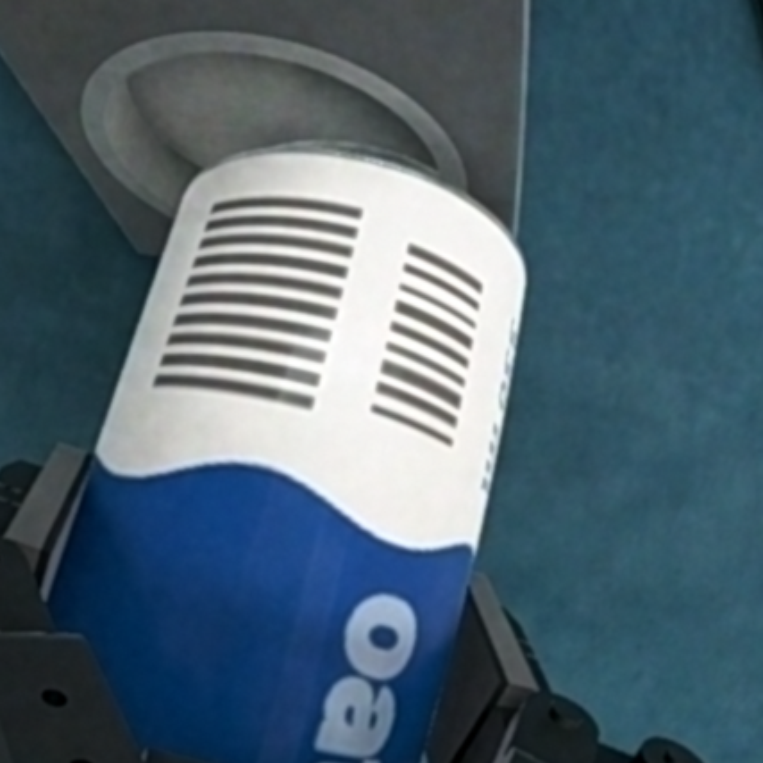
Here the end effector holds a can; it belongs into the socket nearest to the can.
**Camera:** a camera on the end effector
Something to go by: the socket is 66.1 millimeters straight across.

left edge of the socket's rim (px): (104, 126)
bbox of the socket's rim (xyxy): [104, 51, 441, 253]
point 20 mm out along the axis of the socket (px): (242, 257)
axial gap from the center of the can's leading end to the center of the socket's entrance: 5.0 mm
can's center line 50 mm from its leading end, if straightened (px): (296, 473)
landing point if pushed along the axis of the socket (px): (364, 197)
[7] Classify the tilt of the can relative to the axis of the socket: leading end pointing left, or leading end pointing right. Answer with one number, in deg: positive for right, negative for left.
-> 0.7
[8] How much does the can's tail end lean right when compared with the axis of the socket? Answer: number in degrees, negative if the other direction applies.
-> -0.7
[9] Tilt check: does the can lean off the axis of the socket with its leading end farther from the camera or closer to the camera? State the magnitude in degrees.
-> farther, 0.2 degrees
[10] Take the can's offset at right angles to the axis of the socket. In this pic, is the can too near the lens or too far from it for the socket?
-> Too far
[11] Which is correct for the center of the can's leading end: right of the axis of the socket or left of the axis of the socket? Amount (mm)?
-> right, 19.1 mm
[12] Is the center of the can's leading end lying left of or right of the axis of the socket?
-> right
